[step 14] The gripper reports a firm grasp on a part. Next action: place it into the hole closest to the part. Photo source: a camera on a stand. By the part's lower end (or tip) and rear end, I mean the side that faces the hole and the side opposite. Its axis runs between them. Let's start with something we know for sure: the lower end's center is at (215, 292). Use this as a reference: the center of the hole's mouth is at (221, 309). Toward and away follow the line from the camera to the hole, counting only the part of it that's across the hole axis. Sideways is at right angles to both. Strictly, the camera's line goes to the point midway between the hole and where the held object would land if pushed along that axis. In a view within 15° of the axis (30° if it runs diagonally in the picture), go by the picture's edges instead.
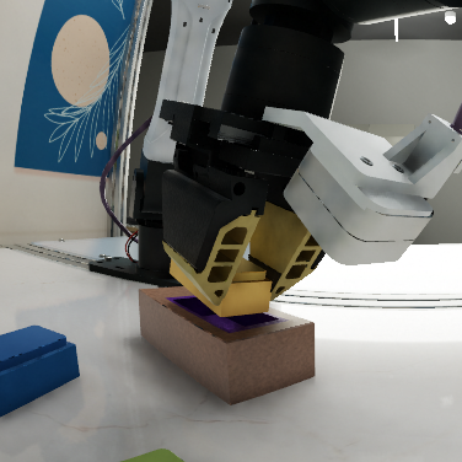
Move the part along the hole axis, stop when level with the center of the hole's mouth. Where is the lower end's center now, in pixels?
(215, 311)
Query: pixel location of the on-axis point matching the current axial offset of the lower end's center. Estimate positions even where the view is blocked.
(221, 290)
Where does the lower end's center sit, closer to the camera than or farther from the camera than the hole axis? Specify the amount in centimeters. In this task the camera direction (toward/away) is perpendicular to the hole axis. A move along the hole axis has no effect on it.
Unclear from this view: somewhere between 1.00 cm closer and 0.20 cm farther. A closer look or another angle would help.
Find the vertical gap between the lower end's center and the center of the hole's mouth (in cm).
1.22 cm
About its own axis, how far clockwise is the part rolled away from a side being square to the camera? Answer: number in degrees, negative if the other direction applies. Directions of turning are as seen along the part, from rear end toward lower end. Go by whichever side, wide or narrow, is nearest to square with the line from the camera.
-33
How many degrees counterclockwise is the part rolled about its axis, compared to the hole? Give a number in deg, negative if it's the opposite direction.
0
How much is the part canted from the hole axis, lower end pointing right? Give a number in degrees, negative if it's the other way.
-8
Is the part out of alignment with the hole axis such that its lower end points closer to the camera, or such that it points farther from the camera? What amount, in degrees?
Farther, 7°
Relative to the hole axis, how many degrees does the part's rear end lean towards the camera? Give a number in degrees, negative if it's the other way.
+7
